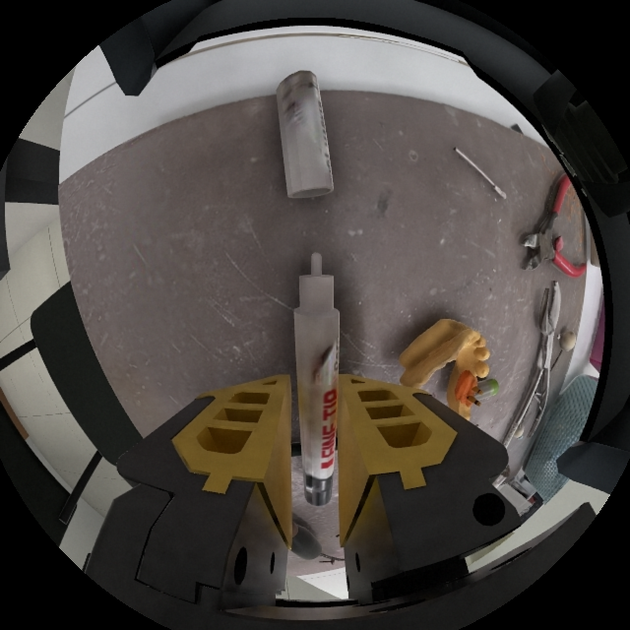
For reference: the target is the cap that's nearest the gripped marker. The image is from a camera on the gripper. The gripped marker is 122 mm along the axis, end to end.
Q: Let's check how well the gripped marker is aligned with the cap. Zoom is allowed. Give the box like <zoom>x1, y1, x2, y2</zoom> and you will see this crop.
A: <zoom>230, 110, 480, 360</zoom>
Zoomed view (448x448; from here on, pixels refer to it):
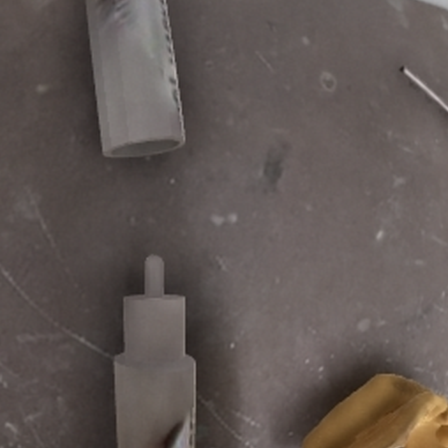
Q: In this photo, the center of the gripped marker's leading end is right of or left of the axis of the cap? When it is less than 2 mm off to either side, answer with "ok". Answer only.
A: ok
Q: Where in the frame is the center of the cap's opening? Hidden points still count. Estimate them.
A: [144, 148]
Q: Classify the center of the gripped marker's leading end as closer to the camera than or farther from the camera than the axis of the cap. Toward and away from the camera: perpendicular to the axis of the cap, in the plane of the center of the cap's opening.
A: Closer
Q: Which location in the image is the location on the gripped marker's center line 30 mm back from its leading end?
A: [155, 415]
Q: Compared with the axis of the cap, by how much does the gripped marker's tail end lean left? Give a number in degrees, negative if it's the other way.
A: 5.4
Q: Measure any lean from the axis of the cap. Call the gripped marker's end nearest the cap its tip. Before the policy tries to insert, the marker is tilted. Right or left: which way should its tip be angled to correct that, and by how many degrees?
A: Left, 5.4 degrees
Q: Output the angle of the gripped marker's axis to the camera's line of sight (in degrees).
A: 89.3°
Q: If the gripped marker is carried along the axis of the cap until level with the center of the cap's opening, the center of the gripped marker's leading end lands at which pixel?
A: [141, 145]
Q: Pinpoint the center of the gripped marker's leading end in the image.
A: [153, 254]
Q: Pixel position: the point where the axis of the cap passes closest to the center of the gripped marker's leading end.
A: [155, 253]
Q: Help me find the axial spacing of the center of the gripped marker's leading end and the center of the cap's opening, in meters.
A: 0.020 m
